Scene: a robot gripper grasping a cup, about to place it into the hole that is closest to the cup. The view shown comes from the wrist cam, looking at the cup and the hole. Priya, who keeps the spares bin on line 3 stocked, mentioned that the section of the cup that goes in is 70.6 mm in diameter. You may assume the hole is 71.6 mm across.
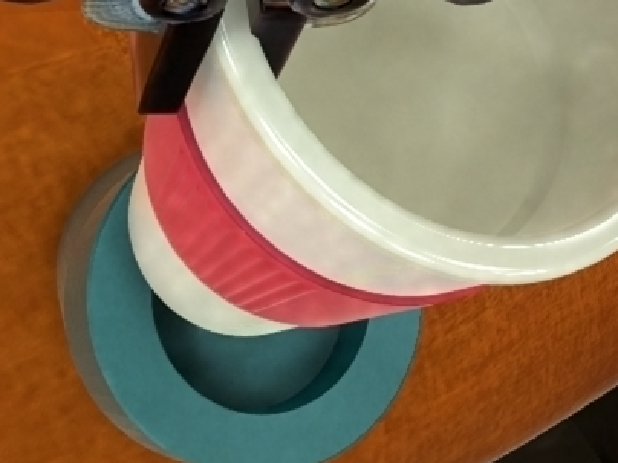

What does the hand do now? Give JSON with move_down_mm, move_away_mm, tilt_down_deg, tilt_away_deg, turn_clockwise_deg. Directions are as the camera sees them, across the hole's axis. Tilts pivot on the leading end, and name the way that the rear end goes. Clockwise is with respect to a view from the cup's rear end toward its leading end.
{"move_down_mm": 23.6, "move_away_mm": 3.3, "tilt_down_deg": 6, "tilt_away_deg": 3, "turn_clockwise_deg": 0}
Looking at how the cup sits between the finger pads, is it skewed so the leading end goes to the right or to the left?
Left
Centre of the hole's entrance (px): (265, 296)
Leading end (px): (241, 221)
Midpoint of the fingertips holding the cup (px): (199, 54)
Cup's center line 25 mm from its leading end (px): (263, 201)
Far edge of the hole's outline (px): (365, 264)
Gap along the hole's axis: 6.6 mm
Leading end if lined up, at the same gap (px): (273, 295)
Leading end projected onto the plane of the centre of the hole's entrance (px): (234, 224)
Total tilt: 7.1°
